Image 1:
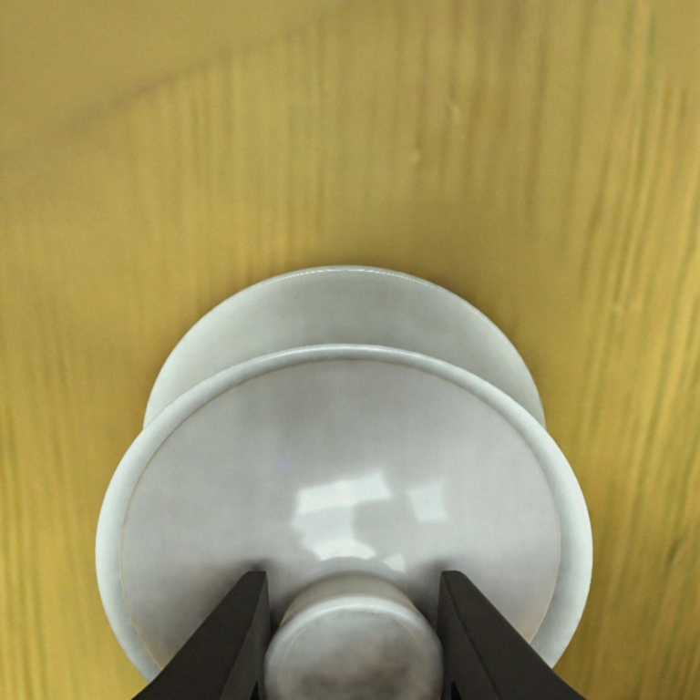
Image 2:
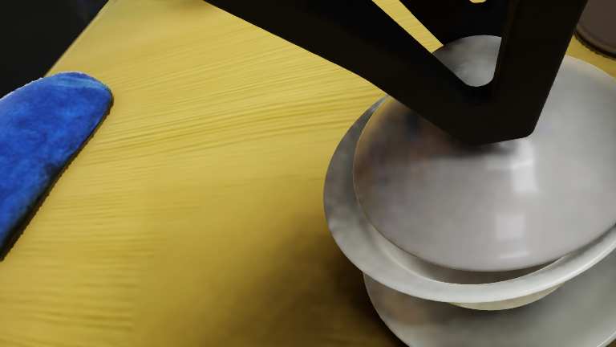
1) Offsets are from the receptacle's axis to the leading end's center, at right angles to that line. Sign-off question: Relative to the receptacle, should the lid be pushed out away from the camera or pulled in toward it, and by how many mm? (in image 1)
Out away from the camera, 5.4 mm

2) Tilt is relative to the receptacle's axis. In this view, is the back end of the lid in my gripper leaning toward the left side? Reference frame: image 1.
No

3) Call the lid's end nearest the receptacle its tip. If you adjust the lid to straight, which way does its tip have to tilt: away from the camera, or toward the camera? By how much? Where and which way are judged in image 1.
Toward the camera, 1.8 degrees

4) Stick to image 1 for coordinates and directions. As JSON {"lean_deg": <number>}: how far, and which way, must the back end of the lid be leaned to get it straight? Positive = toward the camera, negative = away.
{"lean_deg": -1.8}

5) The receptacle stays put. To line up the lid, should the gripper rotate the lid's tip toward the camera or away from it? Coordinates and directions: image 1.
Rotate the tip 1.8° toward the camera.
